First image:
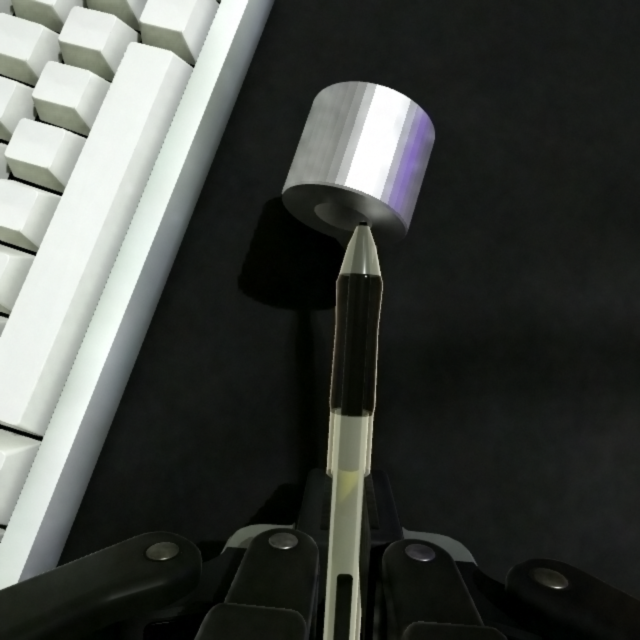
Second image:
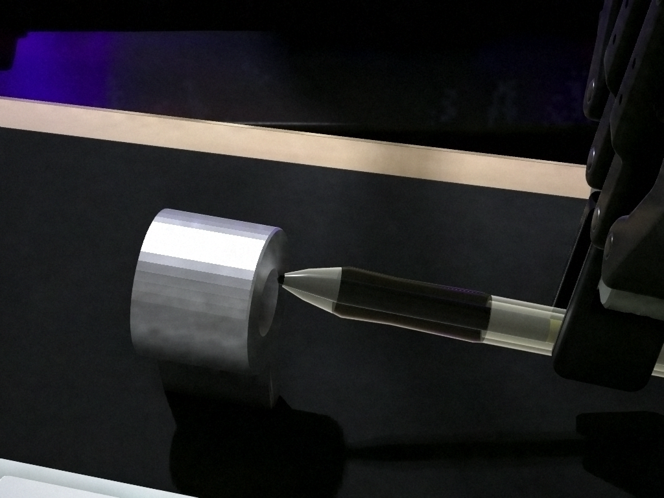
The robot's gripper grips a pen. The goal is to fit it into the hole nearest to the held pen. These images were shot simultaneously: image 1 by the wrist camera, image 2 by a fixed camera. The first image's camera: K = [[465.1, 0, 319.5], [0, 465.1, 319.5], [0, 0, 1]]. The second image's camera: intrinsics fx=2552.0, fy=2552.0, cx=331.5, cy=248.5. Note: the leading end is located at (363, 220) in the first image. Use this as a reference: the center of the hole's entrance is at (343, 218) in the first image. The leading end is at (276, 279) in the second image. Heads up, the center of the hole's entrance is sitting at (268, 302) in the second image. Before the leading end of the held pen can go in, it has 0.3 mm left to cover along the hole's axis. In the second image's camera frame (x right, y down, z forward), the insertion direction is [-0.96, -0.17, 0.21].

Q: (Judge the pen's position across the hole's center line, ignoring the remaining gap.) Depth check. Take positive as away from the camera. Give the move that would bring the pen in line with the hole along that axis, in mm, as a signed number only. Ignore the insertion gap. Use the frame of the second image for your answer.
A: -3
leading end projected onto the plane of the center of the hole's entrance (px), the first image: (363, 219)
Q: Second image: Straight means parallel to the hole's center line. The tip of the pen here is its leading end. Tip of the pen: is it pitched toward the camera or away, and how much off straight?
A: Toward, 17°
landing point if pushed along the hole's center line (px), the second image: (275, 278)
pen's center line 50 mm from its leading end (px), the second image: (497, 320)
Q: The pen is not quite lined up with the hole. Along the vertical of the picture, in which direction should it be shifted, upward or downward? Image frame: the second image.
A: Downward
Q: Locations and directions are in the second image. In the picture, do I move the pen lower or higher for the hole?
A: Move it lower in the picture.
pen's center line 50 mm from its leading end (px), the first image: (351, 422)
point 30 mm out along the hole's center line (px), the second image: (401, 325)
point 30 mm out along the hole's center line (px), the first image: (307, 329)
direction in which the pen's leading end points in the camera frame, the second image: [-0.98, -0.19, -0.09]
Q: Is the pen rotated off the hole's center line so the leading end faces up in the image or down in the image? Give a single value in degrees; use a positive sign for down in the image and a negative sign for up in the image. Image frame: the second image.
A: -1
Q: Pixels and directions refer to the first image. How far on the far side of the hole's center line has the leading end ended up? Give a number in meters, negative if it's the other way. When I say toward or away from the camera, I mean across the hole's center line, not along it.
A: -0.003
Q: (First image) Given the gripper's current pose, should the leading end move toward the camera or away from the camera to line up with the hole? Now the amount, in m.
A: away, 0.003 m
